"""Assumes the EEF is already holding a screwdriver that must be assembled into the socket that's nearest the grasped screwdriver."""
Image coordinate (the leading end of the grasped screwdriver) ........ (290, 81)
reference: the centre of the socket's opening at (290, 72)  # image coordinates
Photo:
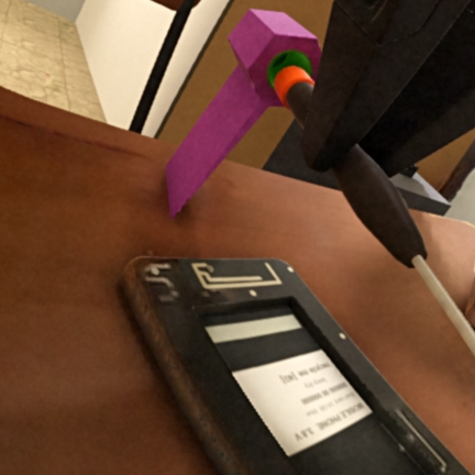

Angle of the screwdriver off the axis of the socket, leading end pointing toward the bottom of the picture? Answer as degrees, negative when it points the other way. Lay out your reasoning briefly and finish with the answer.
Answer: Leading end at (290, 81)
50 mm back along its center line: (347, 160)
If it were straight, that would be at (351, 156)
The difference has a component of 3.4 px toward the bottom of the picture
At about 3.71 px/mm, that's 3.4 / 3.71 = 0.9 mm
Its rear end leans asin(0.9 / 50) = 1° that way, so its leading end points toward the top of the picture
Final answer: -1
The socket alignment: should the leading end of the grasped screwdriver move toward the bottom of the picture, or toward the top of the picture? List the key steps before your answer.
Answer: Leading end at (290, 81), socket at (290, 72)
Gap along the axis ≈ 0.4 mm
Pushed straight in, it lands at (289, 81)
Its miss has a component of 8.3 px toward the bottom of the picture
Scale that way ≈ 2.87 px/mm
Offset = 8.3 / 2.87 = 2.9 mm
Final answer: up
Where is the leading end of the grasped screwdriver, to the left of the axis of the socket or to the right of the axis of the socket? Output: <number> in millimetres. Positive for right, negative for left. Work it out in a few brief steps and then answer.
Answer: Leading end at (290, 81), socket at (290, 72)
Gap along the axis ≈ 0.4 mm
Pushed straight in, it lands at (289, 81)
Its miss has a component of 0.1 px left
Scale that way ≈ 2.94 px/mm
Offset = 0.1 / 2.94 = 0.0 mm
Final answer: 0.0
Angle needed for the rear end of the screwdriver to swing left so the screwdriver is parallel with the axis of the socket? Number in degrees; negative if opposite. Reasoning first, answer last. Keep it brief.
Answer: Leading end at (290, 81)
50 mm back along its center line: (347, 160)
If it were straight, that would be at (351, 156)
The difference has a component of 3.9 px left
At about 3.96 px/mm, that's 3.9 / 3.96 = 1.0 mm
Its rear end leans asin(1.0 / 50) = 1° that way, so its leading end points right
Final answer: -1
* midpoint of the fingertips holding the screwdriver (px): (333, 169)
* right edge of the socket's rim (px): (310, 71)
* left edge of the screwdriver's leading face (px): (272, 82)
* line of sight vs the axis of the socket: 26°
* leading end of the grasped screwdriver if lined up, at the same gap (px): (290, 73)
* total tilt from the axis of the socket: 2°
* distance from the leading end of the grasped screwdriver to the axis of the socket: 2.9 mm
